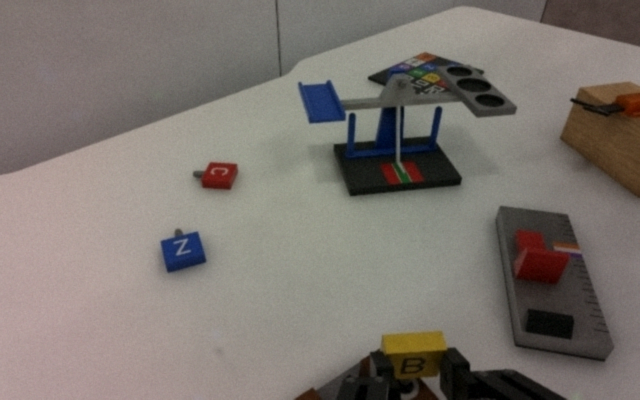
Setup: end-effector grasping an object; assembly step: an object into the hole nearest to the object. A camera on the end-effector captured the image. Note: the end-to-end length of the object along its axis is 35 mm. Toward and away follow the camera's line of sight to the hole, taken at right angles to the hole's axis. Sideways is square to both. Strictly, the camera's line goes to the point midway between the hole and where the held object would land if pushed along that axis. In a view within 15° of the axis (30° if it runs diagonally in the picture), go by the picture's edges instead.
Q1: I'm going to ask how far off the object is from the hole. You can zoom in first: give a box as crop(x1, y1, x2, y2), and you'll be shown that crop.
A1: crop(340, 300, 440, 400)
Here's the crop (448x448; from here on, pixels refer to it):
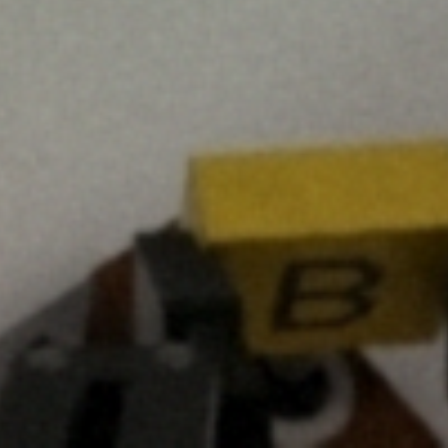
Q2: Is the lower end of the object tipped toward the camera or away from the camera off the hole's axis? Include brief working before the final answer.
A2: If it were straight, the object would be seen about 31° from end-on
It's seen about 27° from end-on
Its upper end leans 31 - 27 = 4° toward the camera, so its lower end points away from the camera
So: away
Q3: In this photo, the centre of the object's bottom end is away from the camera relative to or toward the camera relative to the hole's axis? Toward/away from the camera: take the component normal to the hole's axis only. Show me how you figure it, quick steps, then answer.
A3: Lower end at [289, 360], hole at [287, 383]
Gap along the axis ≈ 1.4 mm
Pushed straight in, it lands at [287, 367]
Its miss has a component of 15.3 px away from the camera
Scale that way ≈ 8.54 px/mm
Offset = 15.3 / 8.54 = 1.8 mm
So: away
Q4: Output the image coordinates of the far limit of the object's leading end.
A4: [294, 337]
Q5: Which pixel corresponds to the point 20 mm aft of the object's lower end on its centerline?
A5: [313, 266]
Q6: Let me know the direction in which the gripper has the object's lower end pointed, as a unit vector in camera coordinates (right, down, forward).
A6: [0.01, 0.74, 0.68]
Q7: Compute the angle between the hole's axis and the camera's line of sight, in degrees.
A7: 31°
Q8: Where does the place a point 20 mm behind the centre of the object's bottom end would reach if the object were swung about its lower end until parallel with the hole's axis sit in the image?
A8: [314, 253]
